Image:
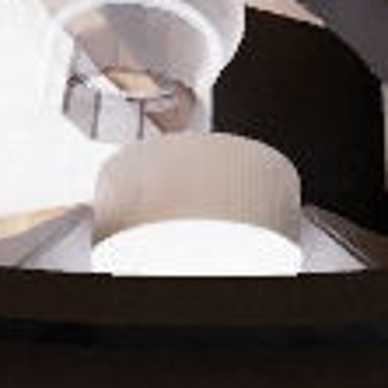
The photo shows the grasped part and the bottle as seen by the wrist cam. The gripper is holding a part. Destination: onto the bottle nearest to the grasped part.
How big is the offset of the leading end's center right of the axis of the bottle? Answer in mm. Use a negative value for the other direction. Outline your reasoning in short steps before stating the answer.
Leading end at (196, 187), bottle at (126, 110)
Gap along the axis ≈ 14.4 mm
Pushed straight on, it lands at (198, 127)
Its miss has a component of 72.6 px right
Scale that way ≈ 5.25 px/mm
Offset = 72.6 / 5.25 = 13.8 mm
Answer: 13.8

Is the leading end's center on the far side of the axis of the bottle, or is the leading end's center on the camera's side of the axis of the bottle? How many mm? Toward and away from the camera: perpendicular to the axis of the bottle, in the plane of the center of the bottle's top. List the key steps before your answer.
Leading end at (196, 187), bottle at (126, 110)
Gap along the axis ≈ 14.4 mm
Pushed straight on, it lands at (198, 127)
Its miss has a component of 12.8 px away from the camera
Scale that way ≈ 3.1 px/mm
Offset = 12.8 / 3.1 = 4.1 mm
Answer: 4.1 mm to the far side

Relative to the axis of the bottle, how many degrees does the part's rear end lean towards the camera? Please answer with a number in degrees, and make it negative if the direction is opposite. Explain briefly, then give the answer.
If it were straight, the part would be seen about 56° from end-on
It's seen about 58° from end-on
Its rear end leans 58 - 56 = 2° away from the camera, so its leading end points towards the camera
Answer: -2

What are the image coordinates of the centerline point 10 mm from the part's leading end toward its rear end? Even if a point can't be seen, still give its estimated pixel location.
(196, 233)

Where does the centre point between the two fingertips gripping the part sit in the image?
(190, 225)

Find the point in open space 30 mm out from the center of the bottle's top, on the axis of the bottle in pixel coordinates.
(113, 243)
